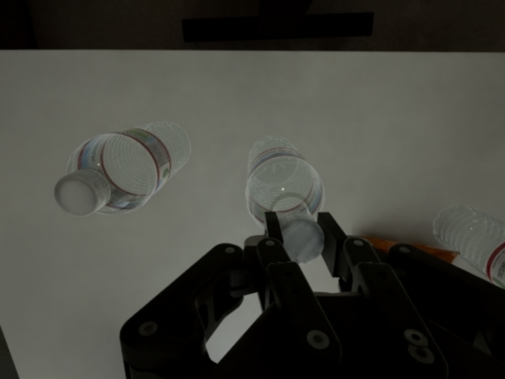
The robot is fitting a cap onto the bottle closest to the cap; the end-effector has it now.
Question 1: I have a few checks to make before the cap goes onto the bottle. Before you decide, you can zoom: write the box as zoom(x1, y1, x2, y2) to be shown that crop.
zoom(240, 160, 340, 260)
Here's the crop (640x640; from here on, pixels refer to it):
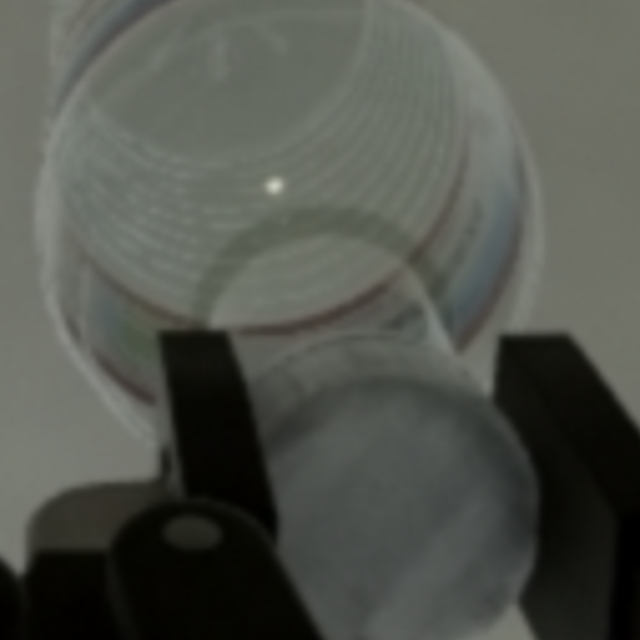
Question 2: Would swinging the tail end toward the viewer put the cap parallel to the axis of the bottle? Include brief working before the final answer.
If it were straight, the cap would be seen about 29° from end-on
It's seen about 21° from end-on
Its tail end leans 29 - 21 = 8° toward the viewer, so its leading end points away from the viewer
Answer: No
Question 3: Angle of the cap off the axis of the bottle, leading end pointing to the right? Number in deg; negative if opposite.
-4
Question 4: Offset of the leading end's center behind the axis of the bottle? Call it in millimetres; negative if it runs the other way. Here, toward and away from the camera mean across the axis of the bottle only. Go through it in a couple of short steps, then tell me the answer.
Leading end at (359, 473), bottle at (321, 339)
Gap along the axis ≈ 24.8 mm
Pushed straight on, it lands at (325, 366)
Its miss has a component of 27.3 px away from the viewer
Scale that way ≈ 8.44 px/mm
Offset = 27.3 / 8.44 = 3.2 mm
Answer: 3.2
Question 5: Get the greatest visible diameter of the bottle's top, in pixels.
274 px
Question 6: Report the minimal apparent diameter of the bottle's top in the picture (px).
251 px
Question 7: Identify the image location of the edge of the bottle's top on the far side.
(359, 457)
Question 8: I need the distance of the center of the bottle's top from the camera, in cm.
19.4 cm
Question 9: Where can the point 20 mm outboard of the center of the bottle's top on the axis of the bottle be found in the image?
(348, 420)
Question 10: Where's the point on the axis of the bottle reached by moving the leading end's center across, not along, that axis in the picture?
(355, 442)
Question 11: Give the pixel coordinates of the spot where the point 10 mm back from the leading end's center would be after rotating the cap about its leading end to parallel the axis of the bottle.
(376, 524)
